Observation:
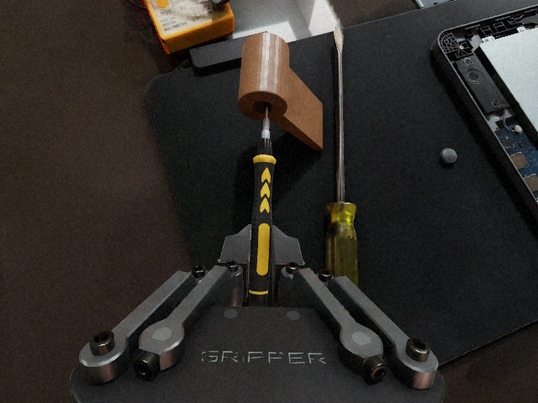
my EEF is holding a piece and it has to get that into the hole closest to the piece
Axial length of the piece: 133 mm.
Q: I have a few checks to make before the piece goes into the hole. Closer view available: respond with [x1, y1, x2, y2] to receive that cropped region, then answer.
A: [220, 80, 320, 180]
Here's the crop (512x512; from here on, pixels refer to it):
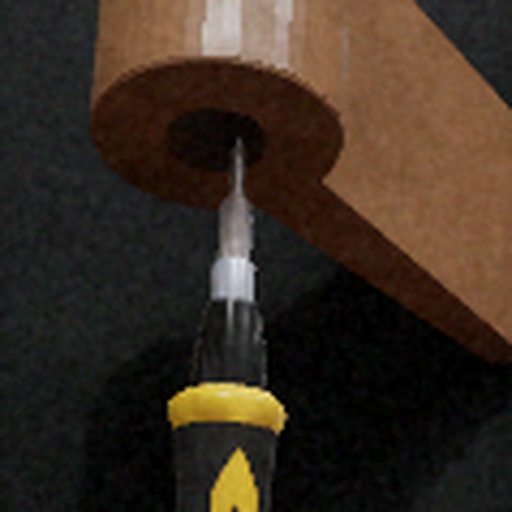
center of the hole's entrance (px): (216, 141)
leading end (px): (239, 137)
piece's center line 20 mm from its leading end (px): (232, 290)
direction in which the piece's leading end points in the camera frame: [0.04, -1.00, 0.08]
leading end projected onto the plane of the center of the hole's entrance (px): (239, 130)

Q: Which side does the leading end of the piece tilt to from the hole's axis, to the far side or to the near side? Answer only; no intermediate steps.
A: near side

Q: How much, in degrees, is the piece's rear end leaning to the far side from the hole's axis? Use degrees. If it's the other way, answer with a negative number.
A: 12
